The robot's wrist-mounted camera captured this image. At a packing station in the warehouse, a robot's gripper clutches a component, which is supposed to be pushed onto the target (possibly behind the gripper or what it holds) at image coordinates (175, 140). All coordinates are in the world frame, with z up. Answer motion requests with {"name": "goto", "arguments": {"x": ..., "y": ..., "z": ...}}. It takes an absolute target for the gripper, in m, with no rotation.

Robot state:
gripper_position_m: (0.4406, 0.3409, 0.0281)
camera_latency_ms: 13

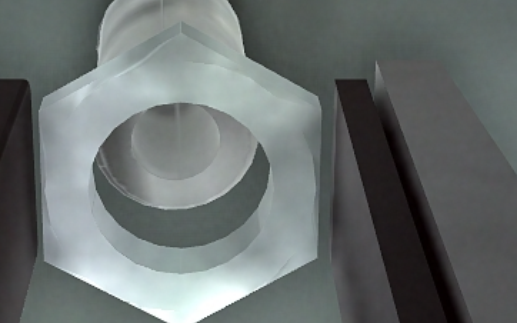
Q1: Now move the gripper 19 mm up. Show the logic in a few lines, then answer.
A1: Now at (0.4406, 0.3409, 0.0281)
Move by (0.0000, 0.0000, 0.0190)
x: 0.4406 + 0.0000 = 0.4406
y: 0.3409 + 0.0000 = 0.3409
z: 0.0281 + 0.0190 = 0.0471
=> {"name": "goto", "arguments": {"x": 0.4406, "y": 0.3409, "z": 0.0471}}
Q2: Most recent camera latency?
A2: 13 ms
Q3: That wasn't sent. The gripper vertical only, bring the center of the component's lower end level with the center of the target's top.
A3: {"name": "goto", "arguments": {"x": 0.4406, "y": 0.3409, "z": 0.0262}}
